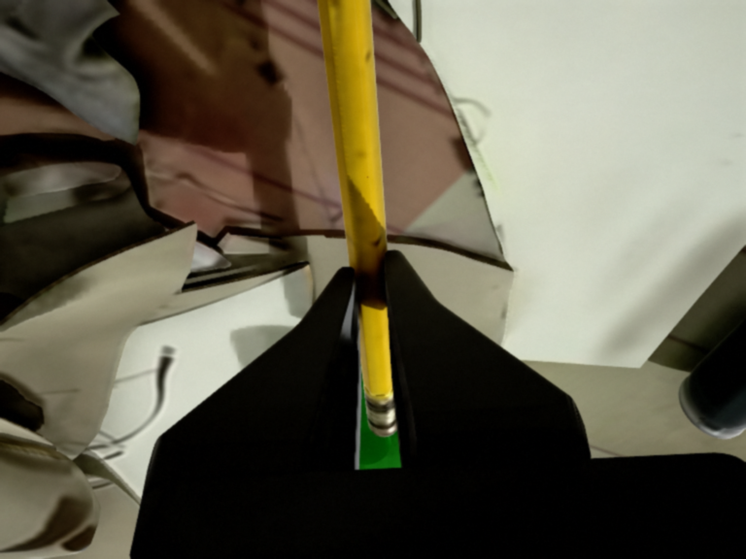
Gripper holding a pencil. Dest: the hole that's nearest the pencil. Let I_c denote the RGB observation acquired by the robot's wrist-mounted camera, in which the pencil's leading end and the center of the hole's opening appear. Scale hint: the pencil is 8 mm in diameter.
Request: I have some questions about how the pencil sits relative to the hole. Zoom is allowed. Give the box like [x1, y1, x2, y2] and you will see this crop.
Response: [300, 340, 460, 500]
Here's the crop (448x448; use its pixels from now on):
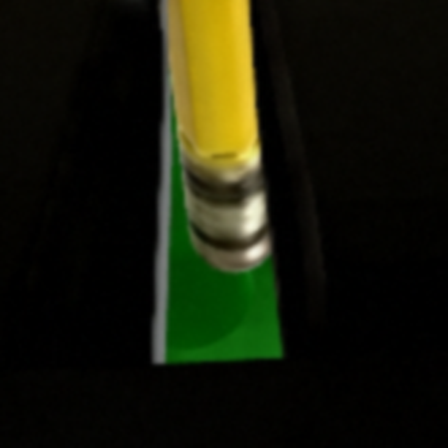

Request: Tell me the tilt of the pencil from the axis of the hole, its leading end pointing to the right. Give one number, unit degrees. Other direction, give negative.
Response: 0
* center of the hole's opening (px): (186, 288)
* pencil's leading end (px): (234, 237)
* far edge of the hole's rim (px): (180, 230)
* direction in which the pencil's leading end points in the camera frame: [0.06, 0.65, 0.76]

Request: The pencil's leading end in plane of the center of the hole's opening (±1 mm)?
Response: no
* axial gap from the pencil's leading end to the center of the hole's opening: 9.1 mm
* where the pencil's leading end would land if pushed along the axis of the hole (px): (239, 287)
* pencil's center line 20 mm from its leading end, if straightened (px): (221, 116)
